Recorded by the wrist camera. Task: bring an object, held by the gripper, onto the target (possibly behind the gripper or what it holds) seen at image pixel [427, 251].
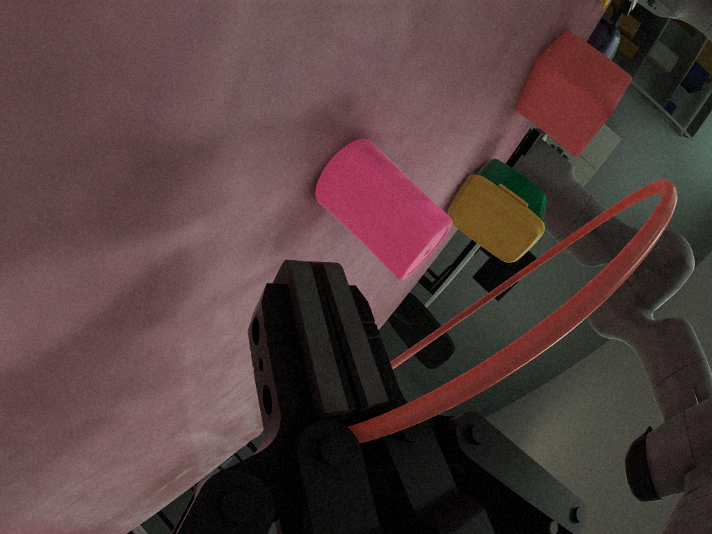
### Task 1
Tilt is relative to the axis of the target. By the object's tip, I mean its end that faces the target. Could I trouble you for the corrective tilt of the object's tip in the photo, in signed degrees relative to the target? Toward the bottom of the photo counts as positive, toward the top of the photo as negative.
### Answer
+13.2°
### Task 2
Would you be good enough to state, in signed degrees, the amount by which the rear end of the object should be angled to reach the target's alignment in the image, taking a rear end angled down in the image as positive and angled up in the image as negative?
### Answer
-13.2°
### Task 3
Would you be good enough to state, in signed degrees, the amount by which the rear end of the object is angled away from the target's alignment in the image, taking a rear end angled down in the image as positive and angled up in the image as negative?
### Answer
+13.2°
